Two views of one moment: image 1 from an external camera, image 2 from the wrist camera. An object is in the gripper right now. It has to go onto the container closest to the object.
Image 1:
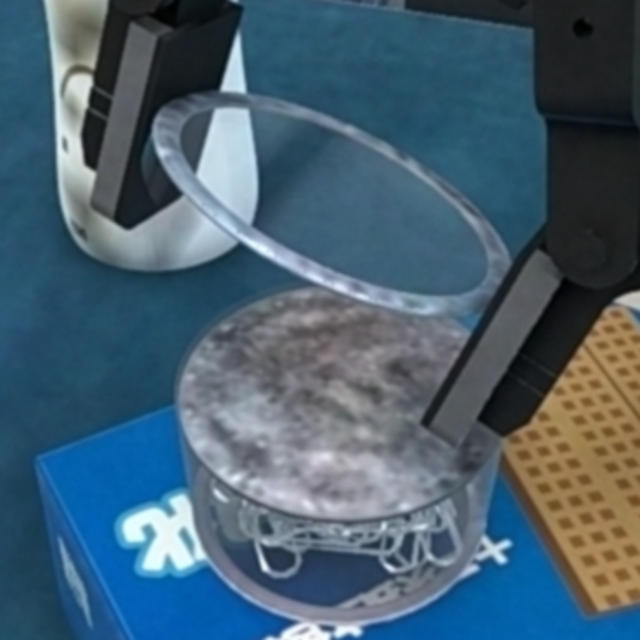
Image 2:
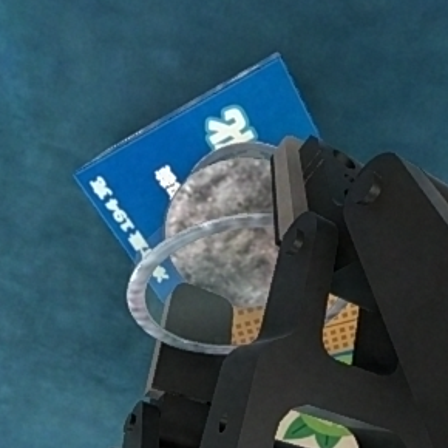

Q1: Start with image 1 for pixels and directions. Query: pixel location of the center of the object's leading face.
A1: (323, 223)
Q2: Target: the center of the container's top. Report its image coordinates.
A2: (342, 389)
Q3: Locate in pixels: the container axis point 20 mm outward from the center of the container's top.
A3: (345, 302)
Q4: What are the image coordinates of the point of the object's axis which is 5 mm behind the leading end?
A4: (336, 197)
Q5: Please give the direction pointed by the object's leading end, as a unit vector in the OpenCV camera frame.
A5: [-0.41, 0.82, 0.40]
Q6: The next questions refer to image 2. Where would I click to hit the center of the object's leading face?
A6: (245, 278)
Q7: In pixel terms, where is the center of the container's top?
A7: (246, 237)
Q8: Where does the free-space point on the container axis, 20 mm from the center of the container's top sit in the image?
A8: (244, 264)
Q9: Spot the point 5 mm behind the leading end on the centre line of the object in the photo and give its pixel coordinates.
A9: (247, 293)
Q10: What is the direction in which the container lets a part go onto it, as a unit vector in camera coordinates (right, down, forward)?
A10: [-0.01, -0.36, 0.93]
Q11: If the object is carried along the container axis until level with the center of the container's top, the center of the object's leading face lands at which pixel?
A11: (249, 227)
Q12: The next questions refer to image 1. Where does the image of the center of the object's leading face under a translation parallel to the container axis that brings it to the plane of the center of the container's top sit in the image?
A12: (320, 385)
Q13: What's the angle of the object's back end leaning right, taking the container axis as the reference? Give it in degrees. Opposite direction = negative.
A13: 23
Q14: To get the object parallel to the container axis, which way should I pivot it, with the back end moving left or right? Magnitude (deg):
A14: 23° left
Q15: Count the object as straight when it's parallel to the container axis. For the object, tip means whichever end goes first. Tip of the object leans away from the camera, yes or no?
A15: No
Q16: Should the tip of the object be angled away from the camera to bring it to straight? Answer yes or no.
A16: yes
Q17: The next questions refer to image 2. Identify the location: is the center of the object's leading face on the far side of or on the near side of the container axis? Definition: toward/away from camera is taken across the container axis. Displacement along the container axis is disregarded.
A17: near side
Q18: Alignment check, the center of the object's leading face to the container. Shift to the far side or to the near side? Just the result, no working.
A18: far side
